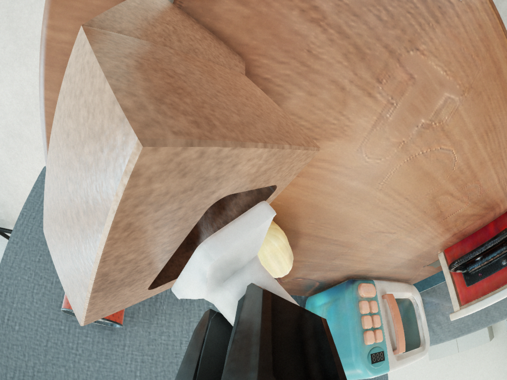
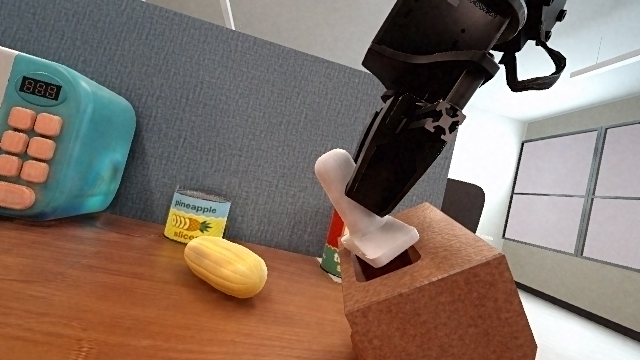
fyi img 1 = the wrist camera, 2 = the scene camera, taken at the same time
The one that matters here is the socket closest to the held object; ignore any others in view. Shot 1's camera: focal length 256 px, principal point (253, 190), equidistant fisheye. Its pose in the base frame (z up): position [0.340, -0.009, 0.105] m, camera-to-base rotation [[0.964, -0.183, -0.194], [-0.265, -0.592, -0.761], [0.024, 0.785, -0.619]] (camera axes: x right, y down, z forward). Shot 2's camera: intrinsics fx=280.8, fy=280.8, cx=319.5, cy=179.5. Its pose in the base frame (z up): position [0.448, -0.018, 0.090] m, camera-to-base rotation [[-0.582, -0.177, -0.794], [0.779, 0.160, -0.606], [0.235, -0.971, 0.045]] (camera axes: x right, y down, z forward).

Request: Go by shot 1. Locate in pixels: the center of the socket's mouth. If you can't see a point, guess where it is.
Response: (207, 243)
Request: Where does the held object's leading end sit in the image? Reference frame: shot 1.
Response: (210, 251)
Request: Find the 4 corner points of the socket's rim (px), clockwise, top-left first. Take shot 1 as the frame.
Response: (216, 197), (282, 183), (203, 266), (144, 293)
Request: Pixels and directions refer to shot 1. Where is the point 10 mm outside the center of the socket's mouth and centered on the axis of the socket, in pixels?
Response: (225, 268)
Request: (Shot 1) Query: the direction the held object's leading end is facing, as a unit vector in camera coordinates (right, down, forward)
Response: [-0.65, -0.74, 0.19]
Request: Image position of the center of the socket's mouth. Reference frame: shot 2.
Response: (379, 247)
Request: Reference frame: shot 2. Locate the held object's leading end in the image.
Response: (377, 242)
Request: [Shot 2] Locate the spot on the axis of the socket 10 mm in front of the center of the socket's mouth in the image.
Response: (372, 231)
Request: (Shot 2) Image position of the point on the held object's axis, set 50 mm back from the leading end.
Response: (329, 159)
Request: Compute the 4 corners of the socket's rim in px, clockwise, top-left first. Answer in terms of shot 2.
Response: (348, 240), (394, 221), (424, 259), (357, 285)
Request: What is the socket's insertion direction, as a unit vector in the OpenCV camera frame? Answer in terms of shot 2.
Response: [0.40, 0.91, 0.14]
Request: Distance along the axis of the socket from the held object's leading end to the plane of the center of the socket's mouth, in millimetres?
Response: 2.7 mm
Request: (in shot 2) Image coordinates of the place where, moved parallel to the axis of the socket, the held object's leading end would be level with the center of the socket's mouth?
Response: (379, 247)
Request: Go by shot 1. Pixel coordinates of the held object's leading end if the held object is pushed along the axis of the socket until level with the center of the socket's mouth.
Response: (205, 245)
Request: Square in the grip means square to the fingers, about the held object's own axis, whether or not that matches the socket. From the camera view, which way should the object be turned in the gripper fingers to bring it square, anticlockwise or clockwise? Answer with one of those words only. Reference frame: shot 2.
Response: clockwise
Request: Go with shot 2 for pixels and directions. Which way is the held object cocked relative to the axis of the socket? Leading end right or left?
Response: Right
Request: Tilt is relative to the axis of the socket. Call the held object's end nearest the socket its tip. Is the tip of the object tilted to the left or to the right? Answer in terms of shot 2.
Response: The tip is tilted to the right.
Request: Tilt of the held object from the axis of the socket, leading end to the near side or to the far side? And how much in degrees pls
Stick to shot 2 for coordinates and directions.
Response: Near side, 1°
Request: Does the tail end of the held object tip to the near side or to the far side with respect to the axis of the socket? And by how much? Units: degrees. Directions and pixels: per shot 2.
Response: Far side, 1°
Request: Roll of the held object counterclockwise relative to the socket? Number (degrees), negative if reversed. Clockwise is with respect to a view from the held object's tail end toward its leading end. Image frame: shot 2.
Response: +18
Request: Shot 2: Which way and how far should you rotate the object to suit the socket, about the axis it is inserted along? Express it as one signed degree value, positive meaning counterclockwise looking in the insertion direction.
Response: -18°
